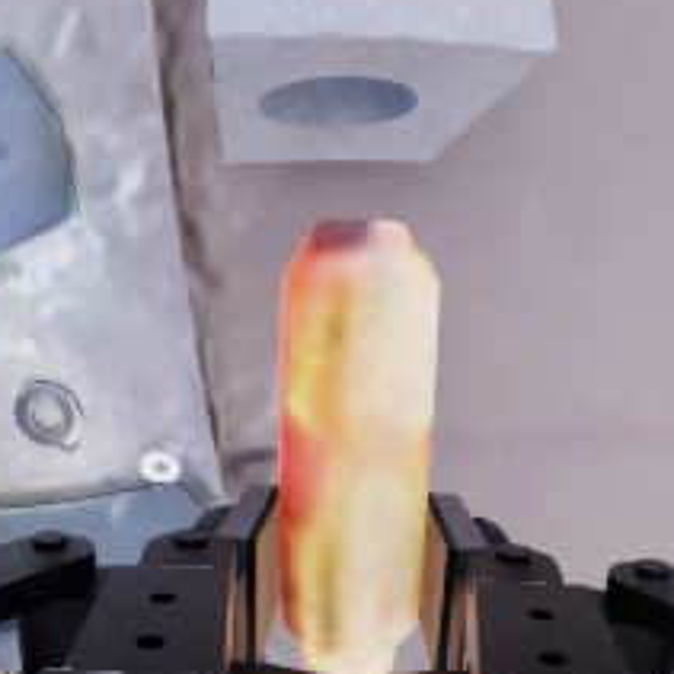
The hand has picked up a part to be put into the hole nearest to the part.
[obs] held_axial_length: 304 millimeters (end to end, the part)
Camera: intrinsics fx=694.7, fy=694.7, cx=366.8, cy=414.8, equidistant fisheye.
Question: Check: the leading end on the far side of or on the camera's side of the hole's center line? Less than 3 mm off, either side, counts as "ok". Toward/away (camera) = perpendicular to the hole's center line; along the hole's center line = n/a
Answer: Camera's side
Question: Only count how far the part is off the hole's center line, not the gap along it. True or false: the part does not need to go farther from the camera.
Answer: False
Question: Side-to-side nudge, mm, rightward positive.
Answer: -3.7 mm
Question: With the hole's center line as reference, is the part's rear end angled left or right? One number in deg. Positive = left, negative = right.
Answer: 4.5
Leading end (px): x=362, y=226
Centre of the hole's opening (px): x=337, y=104
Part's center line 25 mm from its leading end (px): x=356, y=367
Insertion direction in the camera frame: [-0.04, -0.99, -0.12]
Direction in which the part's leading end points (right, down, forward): [0.04, -0.99, -0.12]
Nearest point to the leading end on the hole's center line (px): x=342, y=232
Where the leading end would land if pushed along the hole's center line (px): x=357, y=94
